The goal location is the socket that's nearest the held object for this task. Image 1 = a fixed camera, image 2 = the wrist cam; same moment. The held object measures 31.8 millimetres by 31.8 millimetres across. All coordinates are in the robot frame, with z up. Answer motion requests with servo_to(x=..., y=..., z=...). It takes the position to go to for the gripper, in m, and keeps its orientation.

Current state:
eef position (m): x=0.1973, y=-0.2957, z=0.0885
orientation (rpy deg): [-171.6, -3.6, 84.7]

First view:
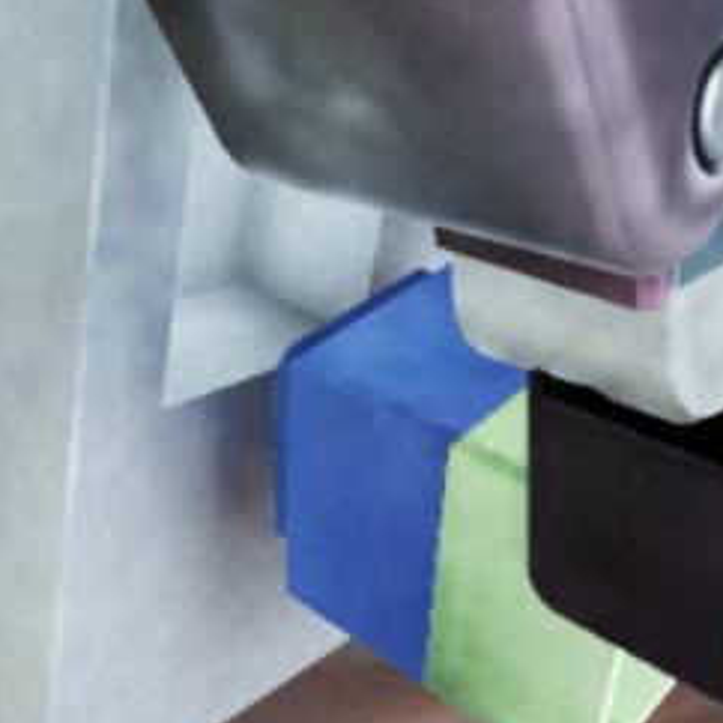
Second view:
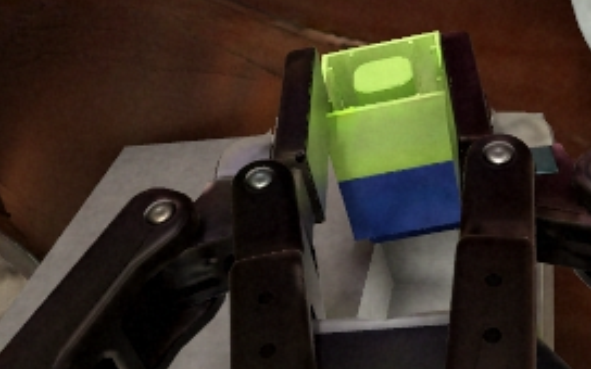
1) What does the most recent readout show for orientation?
[-171.6, -3.6, 84.7]
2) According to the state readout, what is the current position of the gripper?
x=0.1973, y=-0.2957, z=0.0885
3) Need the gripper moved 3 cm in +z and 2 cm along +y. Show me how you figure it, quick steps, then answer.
Now at x=0.1973, y=-0.2957, z=0.0885
Move by x=0.0000, y=0.0200, z=0.0300
x: 0.1973 + 0.0000 = 0.1973
y: -0.2957 + 0.0200 = -0.2757
z: 0.0885 + 0.0300 = 0.1185
Final answer: servo_to(x=0.1973, y=-0.2757, z=0.1185)
